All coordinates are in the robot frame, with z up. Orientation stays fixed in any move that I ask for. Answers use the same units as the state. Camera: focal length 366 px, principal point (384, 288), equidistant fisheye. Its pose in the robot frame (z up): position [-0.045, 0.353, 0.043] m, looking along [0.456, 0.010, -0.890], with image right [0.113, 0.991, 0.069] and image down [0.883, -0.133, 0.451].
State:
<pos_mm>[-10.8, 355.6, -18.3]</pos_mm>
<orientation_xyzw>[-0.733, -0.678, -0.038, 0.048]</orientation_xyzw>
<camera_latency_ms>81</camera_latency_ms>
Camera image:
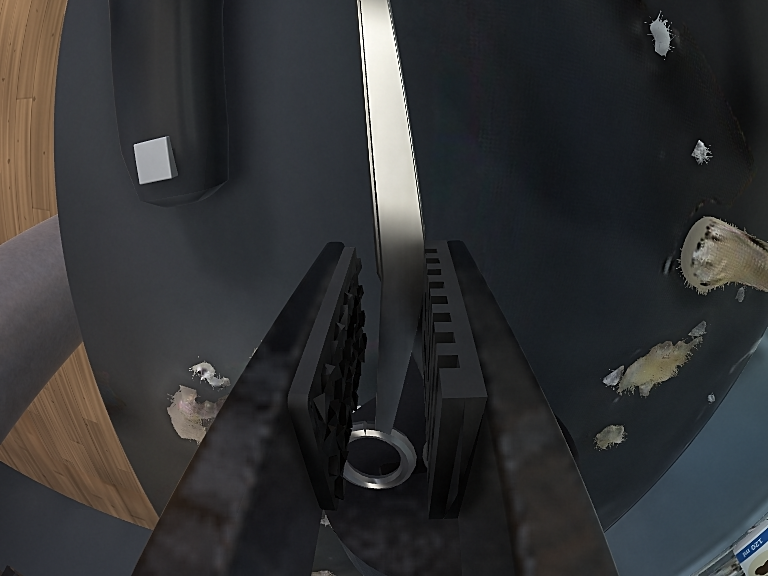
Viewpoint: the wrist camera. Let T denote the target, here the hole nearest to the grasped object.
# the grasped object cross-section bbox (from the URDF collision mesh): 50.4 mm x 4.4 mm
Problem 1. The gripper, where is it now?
[-10.8, 355.6, -18.3]
